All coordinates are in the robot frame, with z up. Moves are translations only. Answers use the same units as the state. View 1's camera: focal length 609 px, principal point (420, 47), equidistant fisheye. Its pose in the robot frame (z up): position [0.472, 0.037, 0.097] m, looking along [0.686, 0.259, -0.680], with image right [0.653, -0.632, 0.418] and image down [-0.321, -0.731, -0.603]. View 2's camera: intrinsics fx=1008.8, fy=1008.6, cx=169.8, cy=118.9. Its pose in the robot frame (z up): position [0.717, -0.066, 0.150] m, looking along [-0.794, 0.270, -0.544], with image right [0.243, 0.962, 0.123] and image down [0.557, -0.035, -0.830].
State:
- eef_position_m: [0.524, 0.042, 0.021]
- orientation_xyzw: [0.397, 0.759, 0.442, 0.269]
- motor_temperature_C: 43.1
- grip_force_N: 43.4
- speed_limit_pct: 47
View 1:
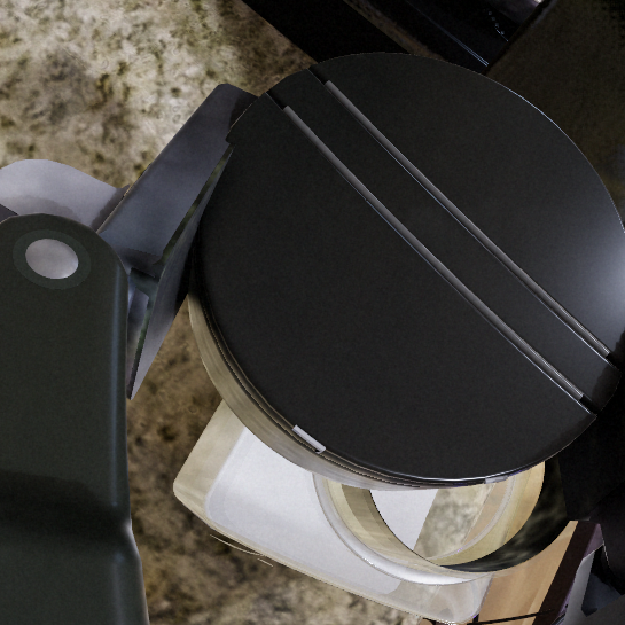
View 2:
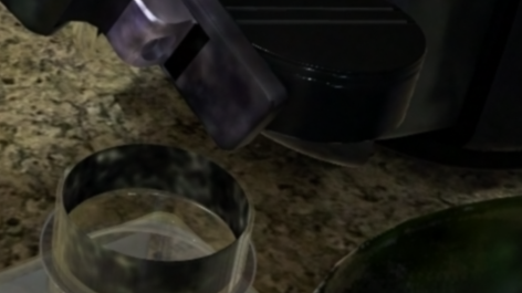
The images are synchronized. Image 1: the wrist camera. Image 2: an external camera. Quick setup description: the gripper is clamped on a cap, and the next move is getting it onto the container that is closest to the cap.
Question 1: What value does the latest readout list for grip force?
43.4 N
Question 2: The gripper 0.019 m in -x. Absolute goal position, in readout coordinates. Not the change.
[0.505, 0.042, 0.021]
